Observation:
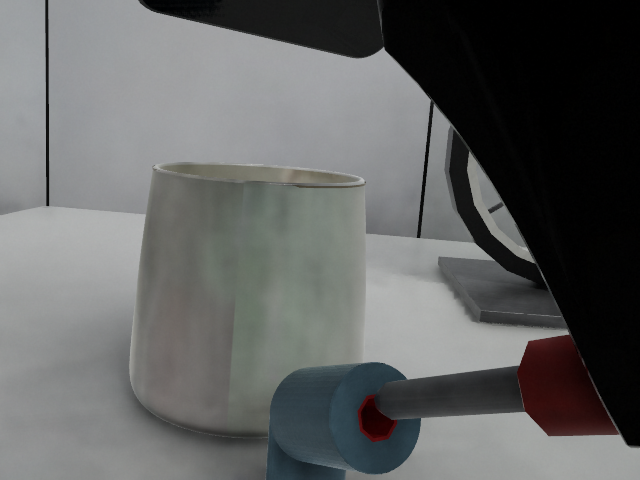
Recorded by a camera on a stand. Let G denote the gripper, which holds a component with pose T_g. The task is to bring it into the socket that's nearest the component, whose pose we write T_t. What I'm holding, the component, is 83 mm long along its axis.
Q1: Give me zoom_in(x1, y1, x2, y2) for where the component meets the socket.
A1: zoom_in(320, 310, 490, 480)
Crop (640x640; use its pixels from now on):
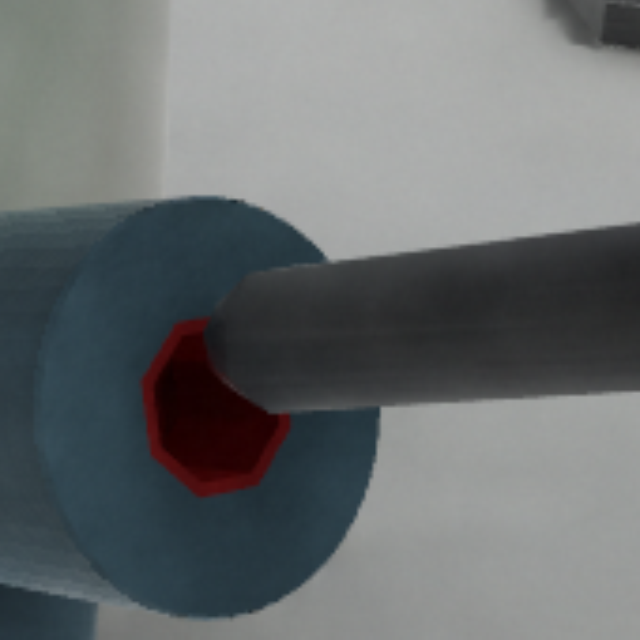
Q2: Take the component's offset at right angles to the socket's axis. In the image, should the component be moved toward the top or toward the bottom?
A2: Bottom
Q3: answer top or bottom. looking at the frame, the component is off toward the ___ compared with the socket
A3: top
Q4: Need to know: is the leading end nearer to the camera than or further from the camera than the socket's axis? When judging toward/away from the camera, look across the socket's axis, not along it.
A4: nearer
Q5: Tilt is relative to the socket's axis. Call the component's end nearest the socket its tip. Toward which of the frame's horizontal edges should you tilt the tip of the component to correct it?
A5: Toward the top edge
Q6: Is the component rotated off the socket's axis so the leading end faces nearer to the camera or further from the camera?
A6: nearer
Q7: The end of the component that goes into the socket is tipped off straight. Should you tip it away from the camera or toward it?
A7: away
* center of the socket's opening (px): [217, 404]
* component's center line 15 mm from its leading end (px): [412, 326]
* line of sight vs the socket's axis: 33 degrees
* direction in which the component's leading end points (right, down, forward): [-0.58, 0.25, 0.77]
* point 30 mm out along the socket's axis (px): [542, 421]
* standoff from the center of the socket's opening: 4.1 mm
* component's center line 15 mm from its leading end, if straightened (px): [387, 345]
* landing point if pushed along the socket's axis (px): [197, 342]
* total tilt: 8 degrees
